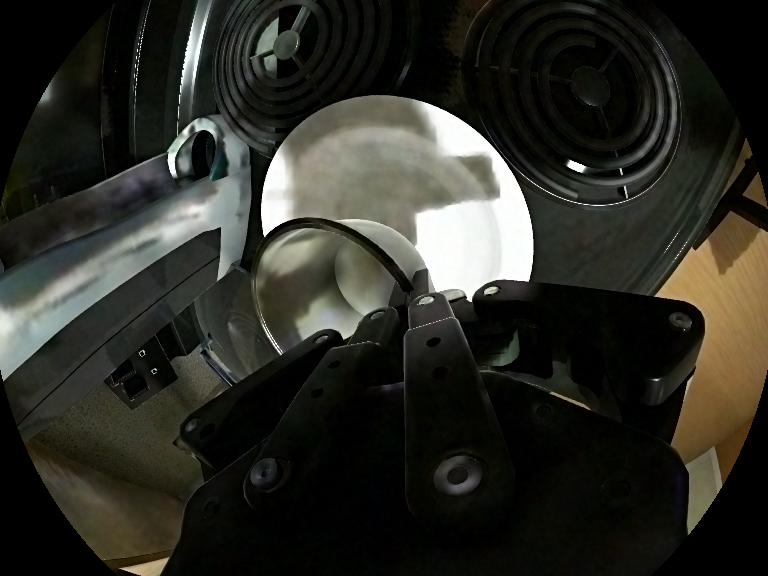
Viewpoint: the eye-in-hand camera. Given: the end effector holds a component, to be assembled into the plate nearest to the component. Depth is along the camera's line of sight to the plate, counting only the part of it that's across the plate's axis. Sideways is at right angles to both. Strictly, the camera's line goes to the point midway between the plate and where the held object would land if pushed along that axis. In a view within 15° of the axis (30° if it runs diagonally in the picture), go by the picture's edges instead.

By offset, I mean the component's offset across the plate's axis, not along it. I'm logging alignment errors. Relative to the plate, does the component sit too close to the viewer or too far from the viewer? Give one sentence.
It sits too close to the viewer.

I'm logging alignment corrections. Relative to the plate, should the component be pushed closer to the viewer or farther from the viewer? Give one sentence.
It should be pushed farther from the viewer.

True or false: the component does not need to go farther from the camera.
False

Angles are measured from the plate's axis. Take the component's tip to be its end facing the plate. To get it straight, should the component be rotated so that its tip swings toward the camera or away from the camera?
Toward the camera

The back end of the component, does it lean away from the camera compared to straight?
No

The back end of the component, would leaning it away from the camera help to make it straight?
Yes

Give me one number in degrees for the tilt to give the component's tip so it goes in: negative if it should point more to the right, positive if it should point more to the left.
+6.2°

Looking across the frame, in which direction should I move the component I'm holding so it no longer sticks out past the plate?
To the left.

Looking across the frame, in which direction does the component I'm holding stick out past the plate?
To the right.

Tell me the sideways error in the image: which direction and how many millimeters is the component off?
Right, 14.5 mm
